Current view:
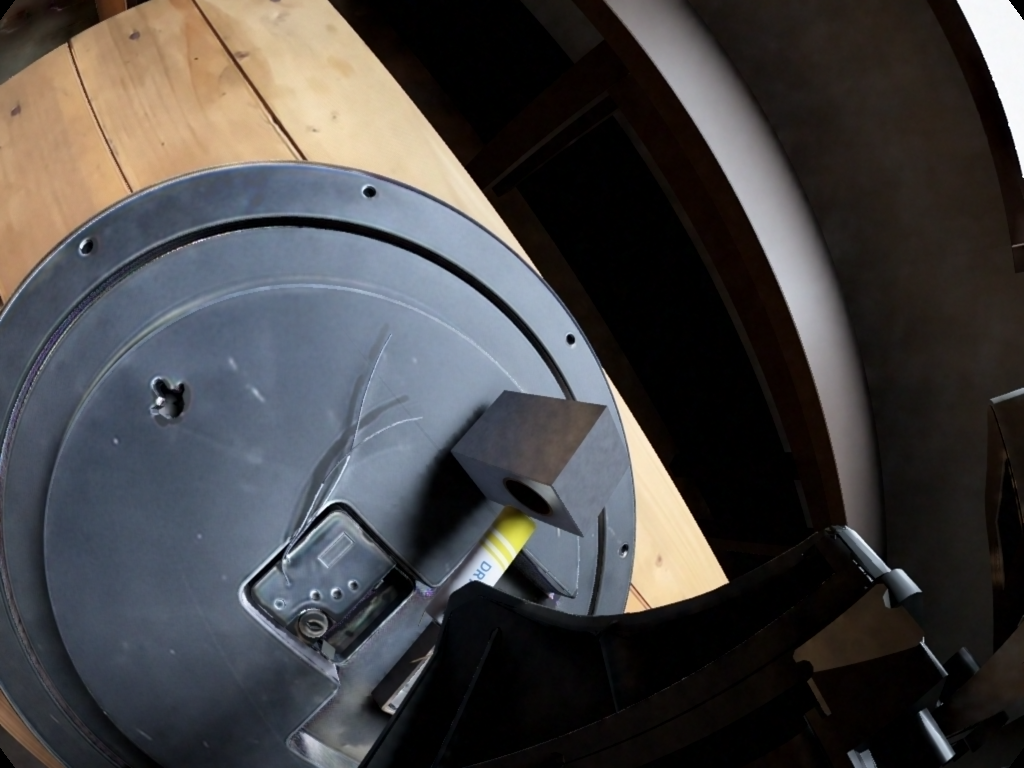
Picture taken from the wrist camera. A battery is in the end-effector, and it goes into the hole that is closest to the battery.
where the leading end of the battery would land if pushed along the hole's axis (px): (530,503)
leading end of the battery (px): (521,515)
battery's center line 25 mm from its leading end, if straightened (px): (480,568)
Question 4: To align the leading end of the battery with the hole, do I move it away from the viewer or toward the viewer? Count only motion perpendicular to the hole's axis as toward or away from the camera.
toward
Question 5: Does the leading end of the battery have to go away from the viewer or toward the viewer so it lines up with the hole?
toward
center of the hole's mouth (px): (527,497)
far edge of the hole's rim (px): (522,503)
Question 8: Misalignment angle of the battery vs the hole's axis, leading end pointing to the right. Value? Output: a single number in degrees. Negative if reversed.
-1
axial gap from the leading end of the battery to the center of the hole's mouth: 5.8 mm
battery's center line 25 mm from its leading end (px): (481,569)
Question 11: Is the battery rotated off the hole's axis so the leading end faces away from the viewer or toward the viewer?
toward
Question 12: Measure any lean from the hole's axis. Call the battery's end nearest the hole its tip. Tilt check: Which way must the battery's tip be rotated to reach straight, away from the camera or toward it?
The tip must be rotated 3° away from the camera.
